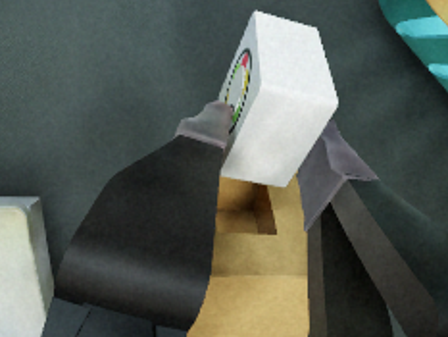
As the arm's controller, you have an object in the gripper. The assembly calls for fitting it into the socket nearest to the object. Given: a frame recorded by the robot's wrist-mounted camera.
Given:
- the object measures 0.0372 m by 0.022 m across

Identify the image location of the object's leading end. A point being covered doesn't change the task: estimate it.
[249, 139]
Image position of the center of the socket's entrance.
[242, 200]
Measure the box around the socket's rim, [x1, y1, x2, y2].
[211, 168, 278, 235]
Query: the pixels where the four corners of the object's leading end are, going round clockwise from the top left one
[218, 95], [274, 108], [284, 189], [216, 177]
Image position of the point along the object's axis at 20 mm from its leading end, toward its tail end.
[271, 96]
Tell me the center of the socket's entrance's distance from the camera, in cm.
18.1 cm
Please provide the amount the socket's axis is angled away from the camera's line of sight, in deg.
50
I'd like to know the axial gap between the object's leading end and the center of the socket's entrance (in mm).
35.9
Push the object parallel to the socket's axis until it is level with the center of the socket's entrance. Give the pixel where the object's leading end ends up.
[230, 218]
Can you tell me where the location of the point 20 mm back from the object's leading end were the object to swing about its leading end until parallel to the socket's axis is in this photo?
[260, 86]
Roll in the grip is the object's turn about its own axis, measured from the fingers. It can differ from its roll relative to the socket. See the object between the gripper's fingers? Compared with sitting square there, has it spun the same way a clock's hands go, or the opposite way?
It has spun the opposite way to a clock's hands, by 5°.
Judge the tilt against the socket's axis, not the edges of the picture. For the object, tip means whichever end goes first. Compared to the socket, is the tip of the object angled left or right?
Left.
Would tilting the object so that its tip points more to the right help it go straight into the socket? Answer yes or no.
yes
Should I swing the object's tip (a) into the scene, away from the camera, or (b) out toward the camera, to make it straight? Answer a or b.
b
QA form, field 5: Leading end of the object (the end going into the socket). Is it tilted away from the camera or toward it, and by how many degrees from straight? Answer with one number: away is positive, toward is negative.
12°
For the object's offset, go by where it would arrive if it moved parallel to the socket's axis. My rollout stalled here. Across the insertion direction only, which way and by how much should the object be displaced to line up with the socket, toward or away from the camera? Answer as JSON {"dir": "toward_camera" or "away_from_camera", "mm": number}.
{"dir": "away_from_camera", "mm": 12.2}
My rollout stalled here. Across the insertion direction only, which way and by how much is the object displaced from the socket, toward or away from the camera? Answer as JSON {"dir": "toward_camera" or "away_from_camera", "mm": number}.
{"dir": "toward_camera", "mm": 12.2}
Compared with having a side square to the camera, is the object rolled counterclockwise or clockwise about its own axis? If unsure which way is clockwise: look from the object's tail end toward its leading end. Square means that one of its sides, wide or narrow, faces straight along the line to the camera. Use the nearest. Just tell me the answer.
counterclockwise
